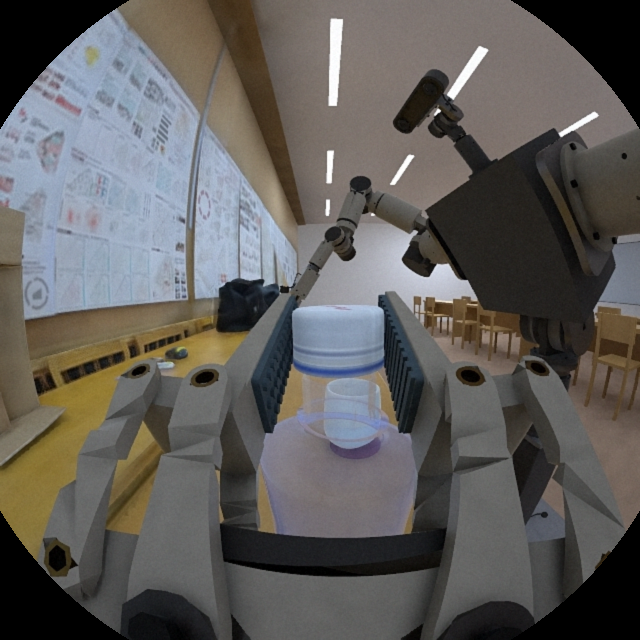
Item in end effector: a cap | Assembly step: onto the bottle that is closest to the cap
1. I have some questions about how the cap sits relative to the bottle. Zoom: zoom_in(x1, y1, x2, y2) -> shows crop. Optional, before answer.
zoom_in(270, 260, 420, 410)
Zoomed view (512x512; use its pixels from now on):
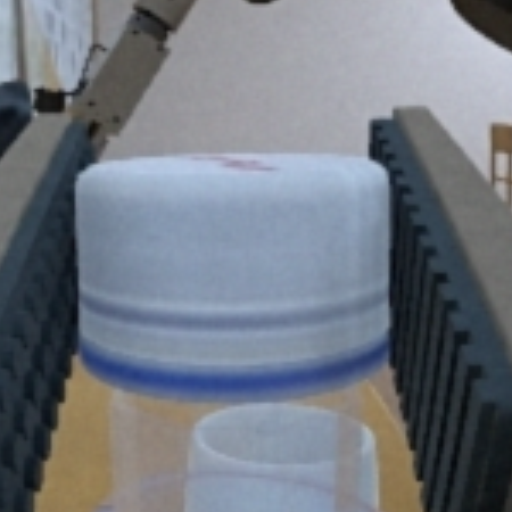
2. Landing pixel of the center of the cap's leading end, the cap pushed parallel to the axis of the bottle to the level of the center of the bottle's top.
(235, 383)
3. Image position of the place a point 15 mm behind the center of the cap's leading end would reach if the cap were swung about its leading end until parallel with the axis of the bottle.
(232, 217)
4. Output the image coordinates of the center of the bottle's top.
(234, 387)
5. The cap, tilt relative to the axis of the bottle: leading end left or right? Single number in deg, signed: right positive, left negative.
0
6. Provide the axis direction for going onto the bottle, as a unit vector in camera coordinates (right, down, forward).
[0.03, 0.99, 0.11]
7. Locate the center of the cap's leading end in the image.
(235, 353)
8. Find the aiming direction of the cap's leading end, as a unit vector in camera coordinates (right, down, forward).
[0.03, 0.99, 0.12]
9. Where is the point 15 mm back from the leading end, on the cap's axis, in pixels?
(233, 217)
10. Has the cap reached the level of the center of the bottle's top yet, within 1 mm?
no
